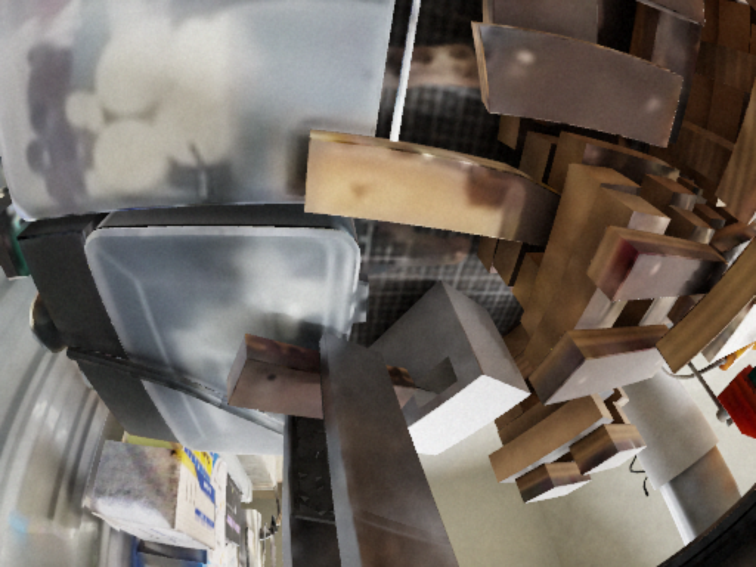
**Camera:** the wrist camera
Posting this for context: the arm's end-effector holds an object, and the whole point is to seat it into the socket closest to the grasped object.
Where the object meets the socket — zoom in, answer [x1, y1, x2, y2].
[200, 190, 530, 520]
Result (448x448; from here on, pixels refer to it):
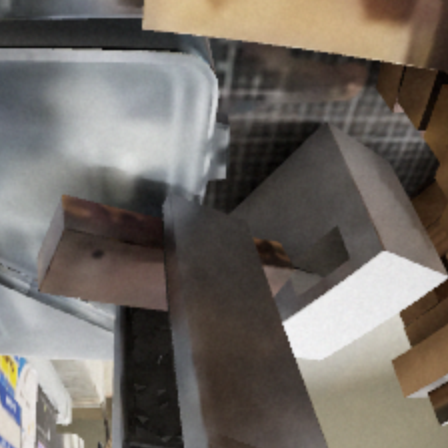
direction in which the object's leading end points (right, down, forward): [0.79, 0.29, 0.54]
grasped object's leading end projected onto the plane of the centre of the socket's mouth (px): (299, 289)
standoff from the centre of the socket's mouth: 13.7 mm
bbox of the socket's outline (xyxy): [287, 224, 350, 298]
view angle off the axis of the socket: 45°

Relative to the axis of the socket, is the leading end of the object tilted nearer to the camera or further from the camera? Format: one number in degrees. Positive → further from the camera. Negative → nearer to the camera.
1

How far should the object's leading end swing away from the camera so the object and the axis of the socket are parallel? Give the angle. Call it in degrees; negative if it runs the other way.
-1

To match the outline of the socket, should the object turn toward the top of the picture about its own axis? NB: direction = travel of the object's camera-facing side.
no

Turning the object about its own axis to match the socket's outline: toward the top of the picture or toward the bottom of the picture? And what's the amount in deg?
11° down

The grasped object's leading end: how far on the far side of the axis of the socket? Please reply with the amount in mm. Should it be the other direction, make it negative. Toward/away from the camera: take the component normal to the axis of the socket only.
3.7

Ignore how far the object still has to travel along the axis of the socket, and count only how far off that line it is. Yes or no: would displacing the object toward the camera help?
Yes
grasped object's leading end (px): (268, 280)

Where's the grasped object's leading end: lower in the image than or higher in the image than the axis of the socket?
lower

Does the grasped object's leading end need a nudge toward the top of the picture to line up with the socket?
yes
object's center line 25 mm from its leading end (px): (198, 271)

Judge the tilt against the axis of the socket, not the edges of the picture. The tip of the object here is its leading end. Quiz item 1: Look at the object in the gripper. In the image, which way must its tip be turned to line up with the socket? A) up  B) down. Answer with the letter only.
B

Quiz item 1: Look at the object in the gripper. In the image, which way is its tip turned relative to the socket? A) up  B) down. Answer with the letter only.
A
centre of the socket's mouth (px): (316, 262)
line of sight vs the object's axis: 50°
